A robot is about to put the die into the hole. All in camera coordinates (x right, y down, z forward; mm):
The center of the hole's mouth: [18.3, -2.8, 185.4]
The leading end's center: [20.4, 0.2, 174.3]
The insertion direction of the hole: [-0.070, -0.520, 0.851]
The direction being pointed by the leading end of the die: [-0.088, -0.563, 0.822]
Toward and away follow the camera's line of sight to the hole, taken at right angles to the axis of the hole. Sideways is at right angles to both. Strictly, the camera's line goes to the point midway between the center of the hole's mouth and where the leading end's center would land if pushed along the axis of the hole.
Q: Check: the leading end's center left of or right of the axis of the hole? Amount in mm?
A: right, 2 mm
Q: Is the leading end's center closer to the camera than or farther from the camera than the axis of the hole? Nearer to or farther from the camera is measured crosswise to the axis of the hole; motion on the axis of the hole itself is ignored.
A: closer
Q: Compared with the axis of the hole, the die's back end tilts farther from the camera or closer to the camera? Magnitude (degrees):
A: farther, 3.2°
